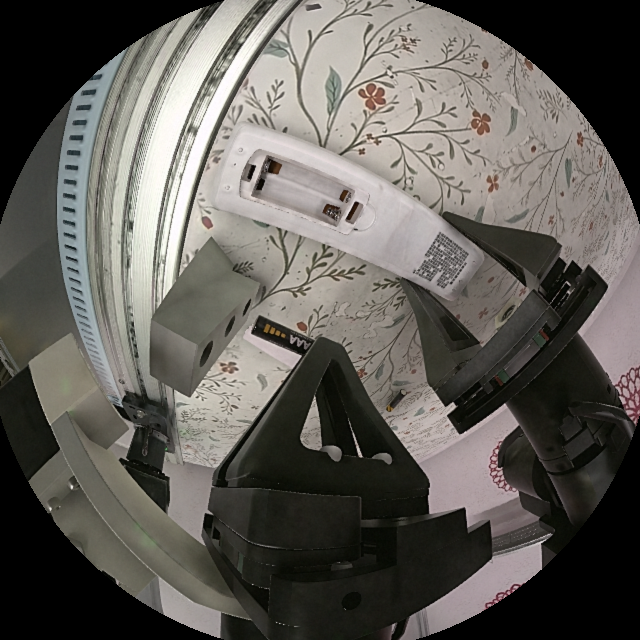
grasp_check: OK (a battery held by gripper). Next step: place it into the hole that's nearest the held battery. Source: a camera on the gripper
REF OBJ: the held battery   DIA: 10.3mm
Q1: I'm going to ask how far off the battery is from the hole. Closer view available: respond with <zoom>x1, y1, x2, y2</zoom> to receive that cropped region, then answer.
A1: <zoom>220, 250, 350, 380</zoom>
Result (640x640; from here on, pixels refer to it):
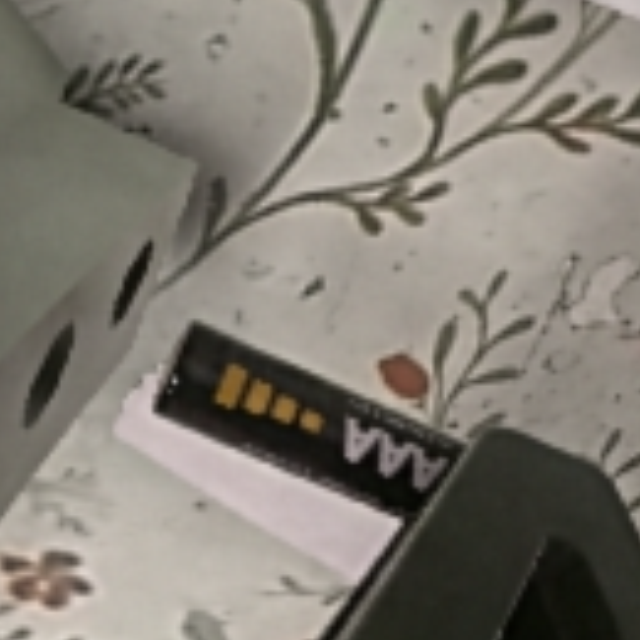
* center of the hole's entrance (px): (49, 376)
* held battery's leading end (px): (167, 363)
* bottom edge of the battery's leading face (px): (146, 411)
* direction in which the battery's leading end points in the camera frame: [-0.85, -0.41, -0.32]
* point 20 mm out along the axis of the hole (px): (233, 461)
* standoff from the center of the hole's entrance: 10.2 mm
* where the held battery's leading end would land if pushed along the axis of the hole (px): (75, 320)
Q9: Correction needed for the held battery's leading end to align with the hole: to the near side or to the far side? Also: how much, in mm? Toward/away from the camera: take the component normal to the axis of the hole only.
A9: Unclear from this view: somewhere between 7.0 mm to the near side and 3.0 mm to the far side. I'd look again from closer, or from another side.
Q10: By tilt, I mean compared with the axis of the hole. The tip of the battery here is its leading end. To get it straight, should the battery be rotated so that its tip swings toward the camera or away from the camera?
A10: Away from the camera
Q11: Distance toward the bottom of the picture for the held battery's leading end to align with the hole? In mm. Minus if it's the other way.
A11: 6.0
